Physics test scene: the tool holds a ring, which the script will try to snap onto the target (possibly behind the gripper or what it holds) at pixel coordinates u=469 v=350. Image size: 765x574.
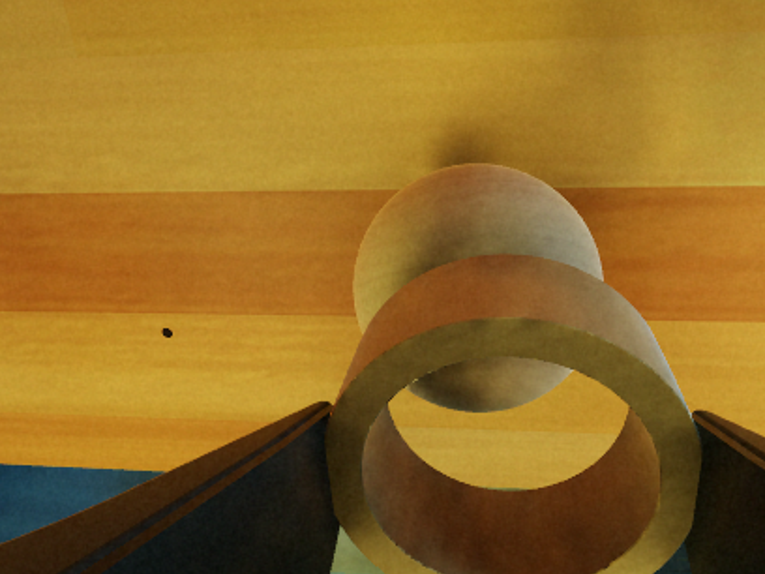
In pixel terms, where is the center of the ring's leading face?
(505, 396)
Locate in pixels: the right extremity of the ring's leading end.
(665, 407)
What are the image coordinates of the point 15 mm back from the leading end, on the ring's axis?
(507, 481)
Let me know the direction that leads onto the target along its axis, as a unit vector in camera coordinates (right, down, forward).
[0.11, -0.36, 0.93]
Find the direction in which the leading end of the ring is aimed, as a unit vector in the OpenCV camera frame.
[0.09, -0.36, 0.93]
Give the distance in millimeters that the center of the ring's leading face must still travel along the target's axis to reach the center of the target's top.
4 mm
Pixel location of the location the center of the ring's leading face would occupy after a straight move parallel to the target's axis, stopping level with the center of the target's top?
(505, 380)
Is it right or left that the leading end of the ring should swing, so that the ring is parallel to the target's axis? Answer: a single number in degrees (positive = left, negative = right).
-1
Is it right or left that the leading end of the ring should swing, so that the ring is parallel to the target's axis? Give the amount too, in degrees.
right, 1°
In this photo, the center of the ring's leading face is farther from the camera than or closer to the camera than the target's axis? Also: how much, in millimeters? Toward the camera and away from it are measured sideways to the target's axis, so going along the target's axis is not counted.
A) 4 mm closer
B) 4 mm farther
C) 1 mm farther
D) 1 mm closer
B
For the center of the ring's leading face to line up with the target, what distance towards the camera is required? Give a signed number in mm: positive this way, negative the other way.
+4
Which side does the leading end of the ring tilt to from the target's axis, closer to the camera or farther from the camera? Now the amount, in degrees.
0°
